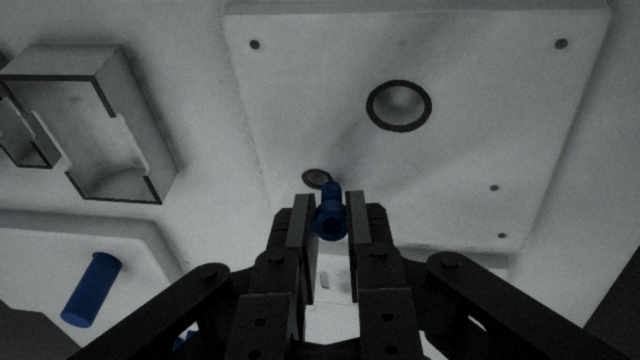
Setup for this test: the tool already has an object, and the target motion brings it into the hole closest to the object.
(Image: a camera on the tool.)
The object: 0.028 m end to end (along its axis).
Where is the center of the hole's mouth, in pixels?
(317, 179)
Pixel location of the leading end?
(331, 189)
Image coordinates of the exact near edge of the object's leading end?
(333, 180)
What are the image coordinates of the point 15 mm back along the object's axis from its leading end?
(331, 207)
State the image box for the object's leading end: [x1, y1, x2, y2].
[321, 180, 341, 199]
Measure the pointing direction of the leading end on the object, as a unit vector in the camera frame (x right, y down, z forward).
[0.03, -0.43, 0.90]
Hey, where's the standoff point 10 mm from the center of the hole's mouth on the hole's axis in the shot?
(313, 198)
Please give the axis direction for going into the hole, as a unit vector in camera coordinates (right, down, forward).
[0.17, -0.73, 0.67]
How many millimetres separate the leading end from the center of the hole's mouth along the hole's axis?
3.5 mm
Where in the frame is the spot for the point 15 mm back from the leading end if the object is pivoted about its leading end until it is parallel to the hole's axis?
(325, 219)
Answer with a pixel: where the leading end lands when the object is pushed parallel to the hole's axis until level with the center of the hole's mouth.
(332, 183)
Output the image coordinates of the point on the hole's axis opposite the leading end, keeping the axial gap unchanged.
(316, 185)
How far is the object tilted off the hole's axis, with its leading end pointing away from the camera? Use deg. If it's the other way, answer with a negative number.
23
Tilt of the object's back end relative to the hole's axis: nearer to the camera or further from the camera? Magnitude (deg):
23 deg nearer
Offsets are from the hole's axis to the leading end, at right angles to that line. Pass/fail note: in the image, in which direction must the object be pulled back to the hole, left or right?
Left
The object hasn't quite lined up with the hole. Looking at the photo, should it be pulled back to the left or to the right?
It should be pulled back to the left.
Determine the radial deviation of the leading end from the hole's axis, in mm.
6.4
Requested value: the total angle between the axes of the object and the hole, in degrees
24
